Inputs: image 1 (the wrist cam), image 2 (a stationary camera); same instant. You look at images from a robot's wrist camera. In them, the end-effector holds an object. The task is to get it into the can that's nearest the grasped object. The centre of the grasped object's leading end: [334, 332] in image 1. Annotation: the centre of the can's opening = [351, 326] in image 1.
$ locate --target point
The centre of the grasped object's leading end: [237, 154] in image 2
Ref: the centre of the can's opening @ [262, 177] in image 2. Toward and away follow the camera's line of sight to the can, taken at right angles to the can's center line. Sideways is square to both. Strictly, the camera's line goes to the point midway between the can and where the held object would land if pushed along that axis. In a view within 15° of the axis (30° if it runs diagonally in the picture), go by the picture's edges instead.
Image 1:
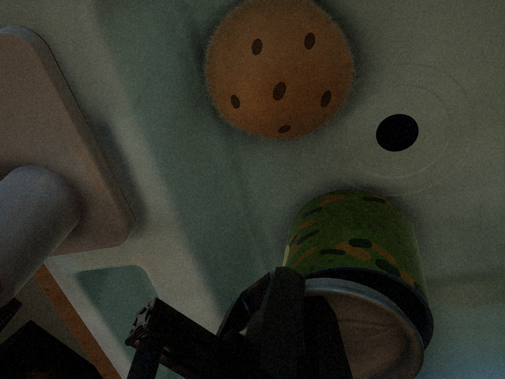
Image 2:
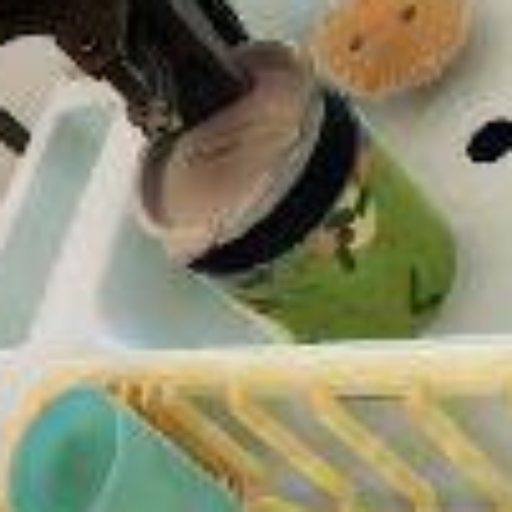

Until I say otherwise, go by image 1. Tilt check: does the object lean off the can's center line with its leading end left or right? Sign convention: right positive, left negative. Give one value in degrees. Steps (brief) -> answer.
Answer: Leading end at [334, 332]
10 mm back along its center line: [332, 353]
If it were straight, that would be at [333, 353]
The difference has a component of 1.3 px left
At about 2.7 px/mm, that's 1.3 / 2.7 = 0.5 mm
Its back end leans asin(0.5 / 10) = 3° that way, so its leading end points right
Answer: 3
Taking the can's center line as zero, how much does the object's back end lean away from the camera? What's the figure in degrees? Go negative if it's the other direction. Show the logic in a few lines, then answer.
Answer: Leading end at [334, 332]
10 mm back along its center line: [332, 353]
If it were straight, that would be at [333, 353]
The difference has a component of 0.7 px away from the camera
At about 1.79 px/mm, that's 0.7 / 1.79 = 0.4 mm
Its back end leans asin(0.4 / 10) = 2° that way, so its leading end points toward the camera
Answer: 2
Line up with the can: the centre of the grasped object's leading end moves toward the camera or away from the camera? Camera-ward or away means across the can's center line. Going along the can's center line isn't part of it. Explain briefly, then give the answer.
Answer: Image 1: leading end at [334, 332], can at [351, 326]
Image 2: leading end at [237, 154], can at [262, 177]
Let g be the gap along the axis, d the offset away from image 1's camera, and s the offset to the right in image 1
s ≈ -6.6 mm
In image 1 it looks 2.5 mm out along the axis: 0.74 g + 0.68 d + 0.02 s = 2.5
In image 2 it looks 9.3 mm out along the axis: 0.8 g - 0.28 d - 0.53 s = 9.3
Solving: g = 6.2 mm, d = -2.9 mm
Answer: Away
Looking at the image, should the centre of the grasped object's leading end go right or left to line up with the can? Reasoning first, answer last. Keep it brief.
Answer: Leading end at [334, 332], can at [351, 326]
Gap along the axis ≈ 6.2 mm
Pushed straight in, it lands at [334, 320]
Its miss has a component of 16.7 px left
Scale that way ≈ 2.51 px/mm
Offset = 16.7 / 2.51 = 6.7 mm
Answer: Right
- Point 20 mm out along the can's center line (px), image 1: [351, 368]
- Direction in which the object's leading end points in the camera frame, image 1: [0.21, -0.55, 0.81]
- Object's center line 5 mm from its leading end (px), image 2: [226, 144]
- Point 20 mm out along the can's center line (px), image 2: [219, 134]
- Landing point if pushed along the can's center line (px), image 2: [250, 167]
